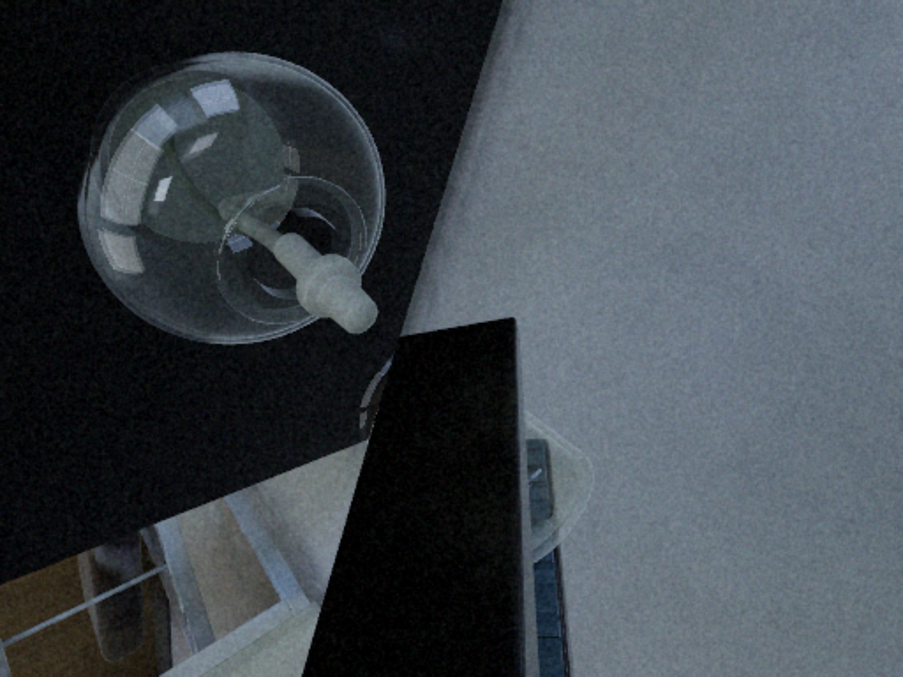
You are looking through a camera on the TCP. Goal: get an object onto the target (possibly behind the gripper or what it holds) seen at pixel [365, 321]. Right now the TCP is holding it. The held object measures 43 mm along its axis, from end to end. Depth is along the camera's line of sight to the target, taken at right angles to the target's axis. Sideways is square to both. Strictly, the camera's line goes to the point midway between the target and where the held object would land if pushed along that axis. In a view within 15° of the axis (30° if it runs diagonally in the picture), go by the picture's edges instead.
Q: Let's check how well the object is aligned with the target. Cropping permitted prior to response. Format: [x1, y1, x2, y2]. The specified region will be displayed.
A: [290, 290, 510, 510]
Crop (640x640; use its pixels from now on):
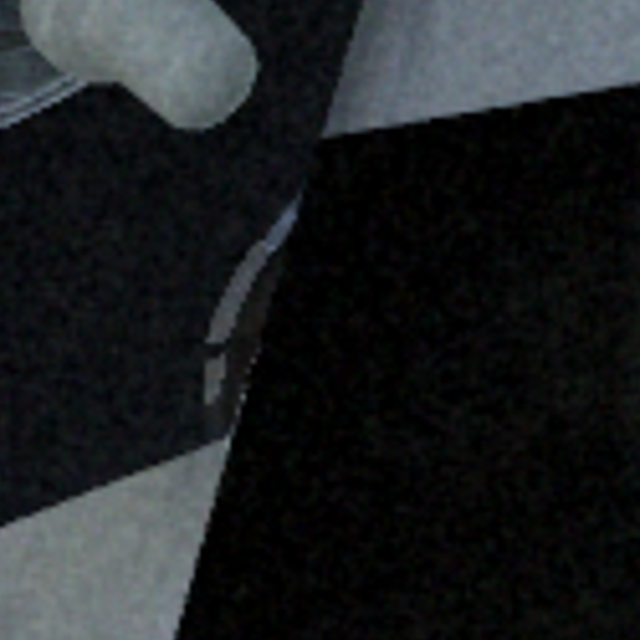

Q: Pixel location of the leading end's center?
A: (395, 323)

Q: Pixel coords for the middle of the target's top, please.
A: (221, 94)

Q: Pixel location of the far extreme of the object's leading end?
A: (493, 414)

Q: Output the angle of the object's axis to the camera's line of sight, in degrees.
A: 47

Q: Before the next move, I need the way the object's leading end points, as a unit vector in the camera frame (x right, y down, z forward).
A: [-0.57, -0.40, 0.71]

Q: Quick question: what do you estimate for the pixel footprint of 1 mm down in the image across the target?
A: 11.4

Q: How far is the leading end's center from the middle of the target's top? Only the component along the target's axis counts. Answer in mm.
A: 26.8 mm

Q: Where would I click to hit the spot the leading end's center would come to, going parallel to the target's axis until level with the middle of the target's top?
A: (208, 137)

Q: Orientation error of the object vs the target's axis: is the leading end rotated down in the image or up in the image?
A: Down

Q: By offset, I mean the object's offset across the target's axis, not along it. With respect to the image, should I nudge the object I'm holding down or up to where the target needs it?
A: up

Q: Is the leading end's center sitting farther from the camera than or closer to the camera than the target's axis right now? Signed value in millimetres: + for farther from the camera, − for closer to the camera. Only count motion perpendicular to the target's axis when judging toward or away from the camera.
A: 3.0

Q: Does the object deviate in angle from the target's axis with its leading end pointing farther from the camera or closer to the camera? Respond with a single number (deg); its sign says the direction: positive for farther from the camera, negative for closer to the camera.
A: 15
